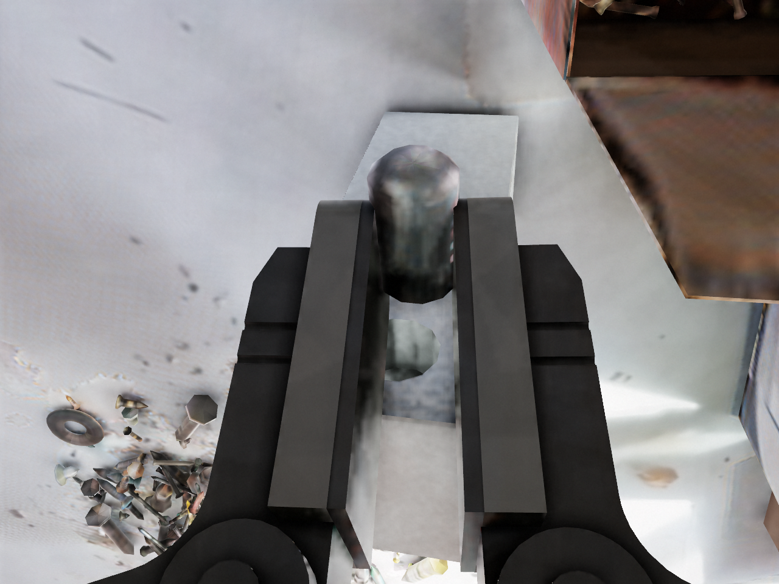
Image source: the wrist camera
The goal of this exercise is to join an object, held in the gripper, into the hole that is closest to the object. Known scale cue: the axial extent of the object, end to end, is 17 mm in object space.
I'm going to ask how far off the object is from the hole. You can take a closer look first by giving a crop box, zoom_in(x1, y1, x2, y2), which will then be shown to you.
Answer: zoom_in(200, 70, 620, 490)
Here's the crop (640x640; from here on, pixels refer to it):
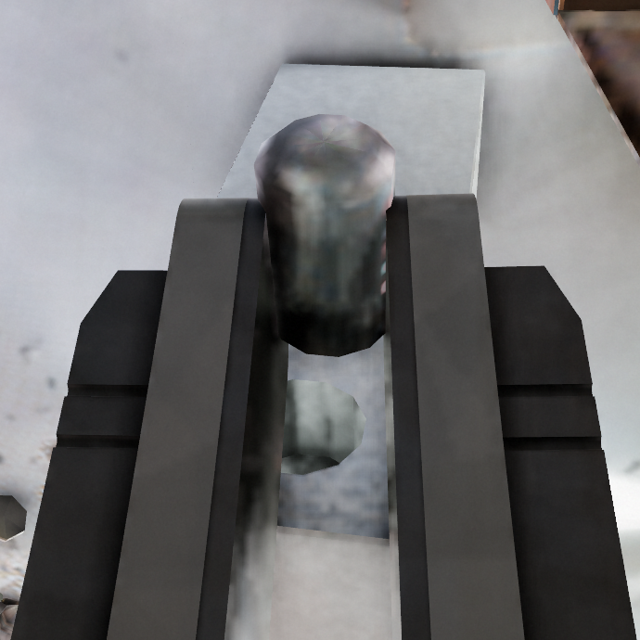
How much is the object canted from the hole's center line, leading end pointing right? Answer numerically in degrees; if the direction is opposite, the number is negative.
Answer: 1
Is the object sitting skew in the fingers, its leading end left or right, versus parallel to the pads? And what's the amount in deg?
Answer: 0 degrees
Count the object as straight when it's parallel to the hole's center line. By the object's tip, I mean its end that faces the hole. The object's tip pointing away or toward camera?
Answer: away
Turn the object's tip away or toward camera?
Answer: toward
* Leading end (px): (332, 312)
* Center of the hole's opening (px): (297, 424)
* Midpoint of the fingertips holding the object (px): (330, 337)
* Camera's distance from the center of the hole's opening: 9.2 cm
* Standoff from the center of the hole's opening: 12.8 mm
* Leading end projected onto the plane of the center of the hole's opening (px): (336, 422)
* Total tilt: 7 degrees
